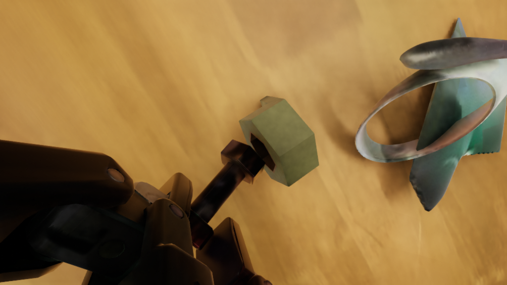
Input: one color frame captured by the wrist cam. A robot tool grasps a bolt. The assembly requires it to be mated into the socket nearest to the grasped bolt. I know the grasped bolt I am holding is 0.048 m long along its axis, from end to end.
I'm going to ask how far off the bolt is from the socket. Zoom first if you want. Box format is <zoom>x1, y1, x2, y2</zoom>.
<zoom>130, 80, 290, 240</zoom>
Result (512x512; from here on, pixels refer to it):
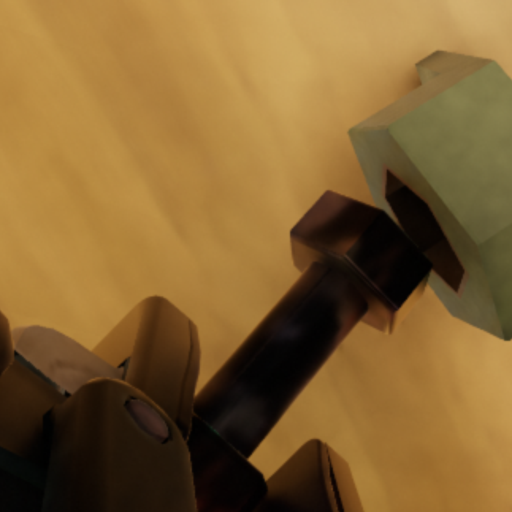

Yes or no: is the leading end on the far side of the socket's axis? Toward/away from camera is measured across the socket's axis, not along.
no

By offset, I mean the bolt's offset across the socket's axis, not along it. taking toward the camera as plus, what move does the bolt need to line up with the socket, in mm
-3.9 mm

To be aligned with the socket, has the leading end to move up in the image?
no

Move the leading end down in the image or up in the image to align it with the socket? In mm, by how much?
2.9 mm down

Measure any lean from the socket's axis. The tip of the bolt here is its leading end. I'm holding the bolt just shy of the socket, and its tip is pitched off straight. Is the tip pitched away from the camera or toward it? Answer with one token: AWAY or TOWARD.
AWAY
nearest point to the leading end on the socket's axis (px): (386, 255)
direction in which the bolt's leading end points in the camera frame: [0.60, -0.70, 0.40]
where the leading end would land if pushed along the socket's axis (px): (417, 213)
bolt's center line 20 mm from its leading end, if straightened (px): (271, 308)
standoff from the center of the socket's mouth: 7.0 mm
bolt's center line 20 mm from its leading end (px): (298, 335)

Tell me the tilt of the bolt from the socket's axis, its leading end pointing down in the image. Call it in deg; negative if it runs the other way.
-16

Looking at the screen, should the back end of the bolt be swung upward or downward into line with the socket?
upward
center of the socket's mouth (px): (422, 231)
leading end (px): (381, 237)
